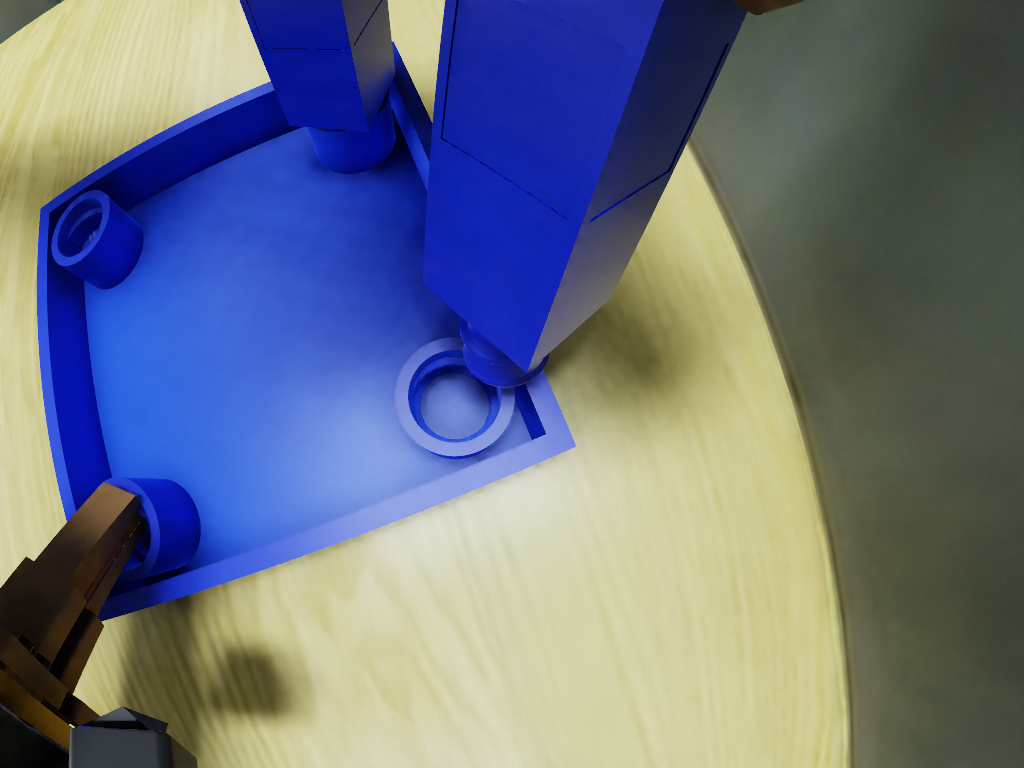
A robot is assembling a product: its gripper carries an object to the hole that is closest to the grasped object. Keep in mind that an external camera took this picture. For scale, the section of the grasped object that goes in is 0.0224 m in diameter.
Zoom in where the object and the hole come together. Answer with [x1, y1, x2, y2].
[270, 30, 760, 520]
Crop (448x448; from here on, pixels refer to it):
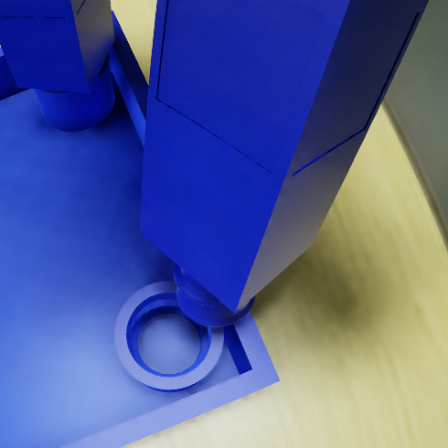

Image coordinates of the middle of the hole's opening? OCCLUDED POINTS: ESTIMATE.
[168, 334]

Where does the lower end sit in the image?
[212, 297]

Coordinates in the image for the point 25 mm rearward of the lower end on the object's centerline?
[228, 238]

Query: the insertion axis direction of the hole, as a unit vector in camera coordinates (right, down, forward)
[-0.11, 0.19, 0.98]

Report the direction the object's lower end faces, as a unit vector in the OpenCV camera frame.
[-0.17, 0.50, 0.85]

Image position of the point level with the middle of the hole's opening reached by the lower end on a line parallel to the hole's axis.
[210, 301]

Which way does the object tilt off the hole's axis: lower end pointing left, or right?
left

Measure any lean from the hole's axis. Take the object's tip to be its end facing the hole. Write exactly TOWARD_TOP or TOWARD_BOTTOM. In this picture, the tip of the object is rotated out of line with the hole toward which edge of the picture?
TOWARD_BOTTOM

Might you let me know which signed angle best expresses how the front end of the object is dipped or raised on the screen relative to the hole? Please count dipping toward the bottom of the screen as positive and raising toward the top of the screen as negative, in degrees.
+19.6°

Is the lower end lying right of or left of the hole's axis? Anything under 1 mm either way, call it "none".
right

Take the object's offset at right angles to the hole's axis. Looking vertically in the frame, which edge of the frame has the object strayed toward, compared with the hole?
The top edge

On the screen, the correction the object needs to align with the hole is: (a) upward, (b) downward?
(b) downward
